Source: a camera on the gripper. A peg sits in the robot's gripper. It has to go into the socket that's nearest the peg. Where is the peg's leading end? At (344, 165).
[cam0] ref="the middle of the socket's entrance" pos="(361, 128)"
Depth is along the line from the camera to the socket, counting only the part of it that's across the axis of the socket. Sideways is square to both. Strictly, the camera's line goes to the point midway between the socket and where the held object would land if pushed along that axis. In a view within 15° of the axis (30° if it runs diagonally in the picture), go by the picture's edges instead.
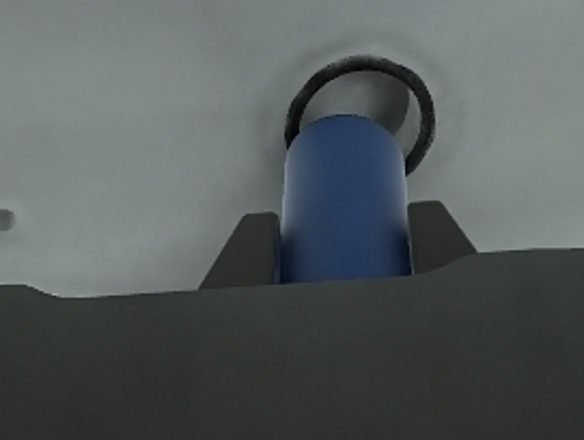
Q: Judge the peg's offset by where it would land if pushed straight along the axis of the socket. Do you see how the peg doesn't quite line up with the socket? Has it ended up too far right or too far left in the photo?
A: It's ended up too far left.
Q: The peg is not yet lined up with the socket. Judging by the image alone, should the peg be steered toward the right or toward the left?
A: Toward the right
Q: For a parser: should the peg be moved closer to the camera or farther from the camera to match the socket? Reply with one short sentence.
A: It should be moved closer to the camera.
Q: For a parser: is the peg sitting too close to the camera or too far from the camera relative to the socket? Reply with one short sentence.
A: It is too far from the camera.
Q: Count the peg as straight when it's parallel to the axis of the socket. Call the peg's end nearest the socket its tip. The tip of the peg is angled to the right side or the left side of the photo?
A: It is angled to the right side.
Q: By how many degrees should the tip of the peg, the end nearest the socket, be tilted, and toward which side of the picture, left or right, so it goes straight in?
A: 10° to the left
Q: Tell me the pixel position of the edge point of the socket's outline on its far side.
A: (383, 178)
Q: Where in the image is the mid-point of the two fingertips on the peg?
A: (337, 239)
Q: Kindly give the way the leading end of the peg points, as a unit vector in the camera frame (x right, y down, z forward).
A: [0.04, -0.41, 0.91]
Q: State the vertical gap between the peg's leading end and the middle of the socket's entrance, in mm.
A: 5.8 mm
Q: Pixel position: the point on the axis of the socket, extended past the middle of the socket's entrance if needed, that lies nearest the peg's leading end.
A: (370, 147)
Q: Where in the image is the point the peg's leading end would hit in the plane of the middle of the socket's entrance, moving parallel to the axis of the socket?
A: (336, 146)
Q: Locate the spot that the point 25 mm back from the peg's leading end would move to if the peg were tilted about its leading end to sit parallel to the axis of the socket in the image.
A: (386, 263)
